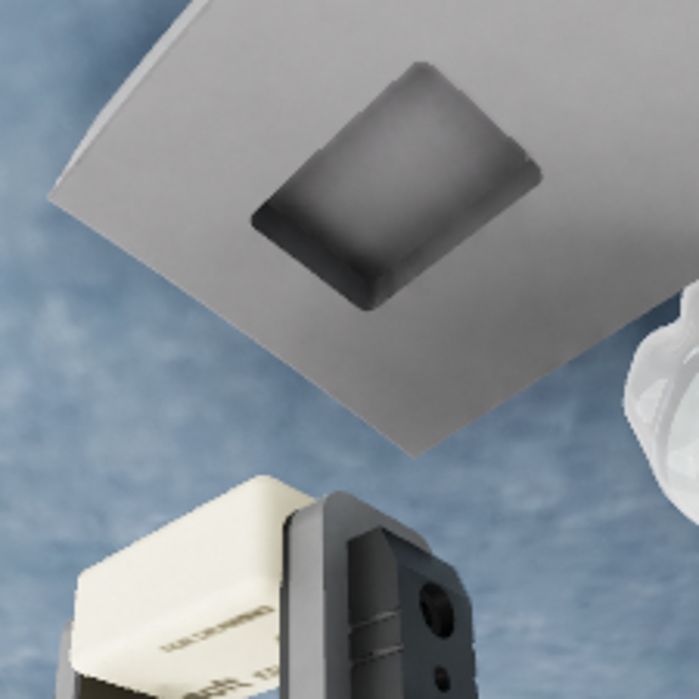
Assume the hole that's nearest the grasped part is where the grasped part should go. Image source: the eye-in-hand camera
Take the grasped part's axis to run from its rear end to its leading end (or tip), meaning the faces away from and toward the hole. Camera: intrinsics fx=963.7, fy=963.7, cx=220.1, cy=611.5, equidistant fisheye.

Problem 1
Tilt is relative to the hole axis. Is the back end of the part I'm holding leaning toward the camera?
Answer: No.

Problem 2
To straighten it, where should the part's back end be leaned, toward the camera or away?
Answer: It should be leaned toward the camera.

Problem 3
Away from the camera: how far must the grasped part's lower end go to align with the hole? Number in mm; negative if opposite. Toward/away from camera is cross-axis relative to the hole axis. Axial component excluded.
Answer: -27.7

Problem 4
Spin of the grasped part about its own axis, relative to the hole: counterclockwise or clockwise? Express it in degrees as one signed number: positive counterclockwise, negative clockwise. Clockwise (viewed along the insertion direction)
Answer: -5.4

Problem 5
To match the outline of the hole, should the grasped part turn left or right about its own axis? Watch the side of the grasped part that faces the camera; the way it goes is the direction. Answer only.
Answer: Left

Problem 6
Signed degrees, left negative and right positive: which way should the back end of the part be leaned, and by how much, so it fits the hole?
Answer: -8.3°

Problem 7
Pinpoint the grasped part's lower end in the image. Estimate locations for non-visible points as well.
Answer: [231, 554]

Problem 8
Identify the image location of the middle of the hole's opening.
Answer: [393, 196]

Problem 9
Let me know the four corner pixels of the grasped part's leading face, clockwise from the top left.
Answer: [75, 569], [263, 464], [402, 539], [208, 620]

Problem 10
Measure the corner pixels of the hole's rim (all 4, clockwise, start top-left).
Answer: [244, 221], [422, 56], [549, 176], [367, 315]

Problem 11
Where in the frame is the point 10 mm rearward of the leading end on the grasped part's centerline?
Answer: [229, 620]

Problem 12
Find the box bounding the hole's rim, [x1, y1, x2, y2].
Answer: [244, 56, 549, 315]

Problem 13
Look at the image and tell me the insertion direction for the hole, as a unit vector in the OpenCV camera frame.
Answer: [0.17, -0.81, 0.55]

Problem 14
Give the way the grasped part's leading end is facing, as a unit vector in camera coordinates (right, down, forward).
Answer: [0.04, -0.91, 0.40]

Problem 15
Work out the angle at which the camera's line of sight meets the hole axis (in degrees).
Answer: 30.3

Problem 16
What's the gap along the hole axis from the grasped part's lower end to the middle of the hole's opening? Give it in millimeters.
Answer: 54.6 mm

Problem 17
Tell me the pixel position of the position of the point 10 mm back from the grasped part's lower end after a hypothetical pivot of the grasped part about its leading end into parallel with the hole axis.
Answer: [219, 613]

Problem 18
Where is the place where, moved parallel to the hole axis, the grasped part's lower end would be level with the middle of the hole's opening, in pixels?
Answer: [283, 314]

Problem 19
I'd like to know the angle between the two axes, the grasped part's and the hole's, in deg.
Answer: 13.1
